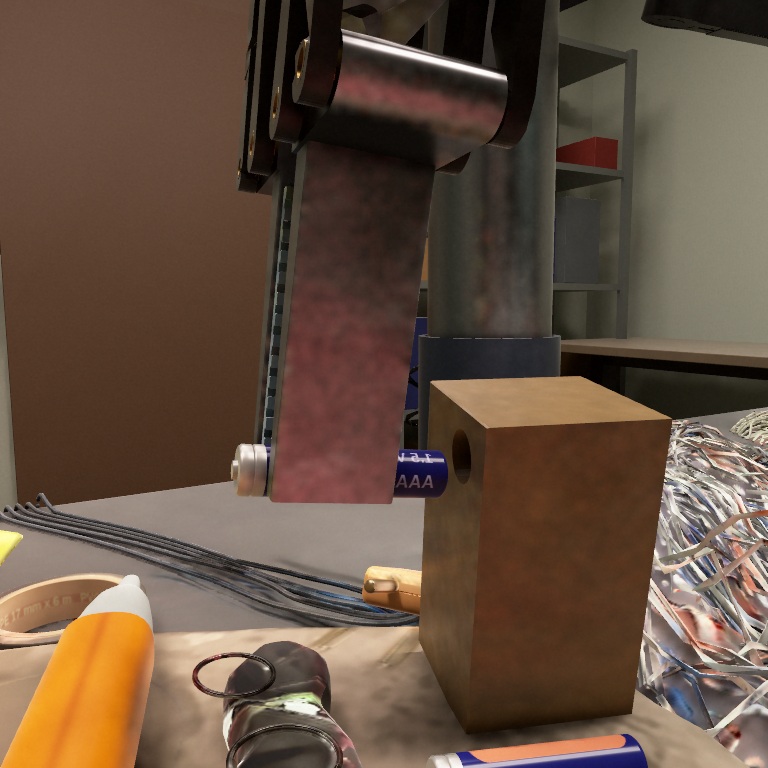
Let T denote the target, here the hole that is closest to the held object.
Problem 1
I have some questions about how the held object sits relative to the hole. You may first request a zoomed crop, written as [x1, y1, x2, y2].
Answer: [340, 410, 510, 580]
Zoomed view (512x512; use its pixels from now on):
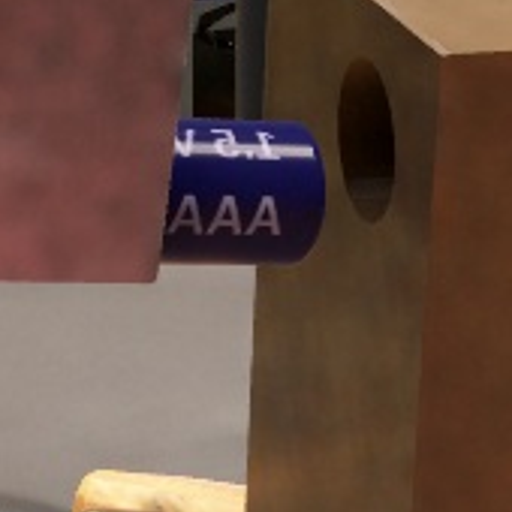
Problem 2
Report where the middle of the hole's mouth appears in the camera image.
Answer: (365, 140)
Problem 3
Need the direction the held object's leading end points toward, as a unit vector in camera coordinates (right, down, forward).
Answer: [0.94, 0.06, 0.33]
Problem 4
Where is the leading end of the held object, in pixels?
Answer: (299, 193)
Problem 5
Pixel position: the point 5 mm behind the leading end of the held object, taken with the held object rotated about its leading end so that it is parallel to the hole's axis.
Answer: (232, 197)
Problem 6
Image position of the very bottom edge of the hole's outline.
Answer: (371, 224)
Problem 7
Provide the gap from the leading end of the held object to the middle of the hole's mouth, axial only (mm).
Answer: 6.9 mm
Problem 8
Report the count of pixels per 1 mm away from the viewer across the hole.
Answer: 4.5
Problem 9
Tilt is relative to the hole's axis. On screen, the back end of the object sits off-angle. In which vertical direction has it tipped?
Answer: Up
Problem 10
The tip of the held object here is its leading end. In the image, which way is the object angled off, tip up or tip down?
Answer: Tip down
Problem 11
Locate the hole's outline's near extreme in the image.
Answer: (394, 137)
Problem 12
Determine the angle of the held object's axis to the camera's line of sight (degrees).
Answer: 65.5°
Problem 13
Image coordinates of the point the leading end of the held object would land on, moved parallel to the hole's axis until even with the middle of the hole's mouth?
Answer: (389, 187)
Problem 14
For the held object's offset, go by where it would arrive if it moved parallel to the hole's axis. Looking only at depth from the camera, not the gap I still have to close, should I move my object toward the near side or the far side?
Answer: Toward the far side.
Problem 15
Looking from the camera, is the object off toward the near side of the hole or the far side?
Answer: Near side
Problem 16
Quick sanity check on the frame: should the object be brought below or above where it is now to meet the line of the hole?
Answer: Above
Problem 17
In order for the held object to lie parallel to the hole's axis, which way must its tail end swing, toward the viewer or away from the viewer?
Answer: away
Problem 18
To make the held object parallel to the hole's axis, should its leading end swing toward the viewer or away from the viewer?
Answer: toward
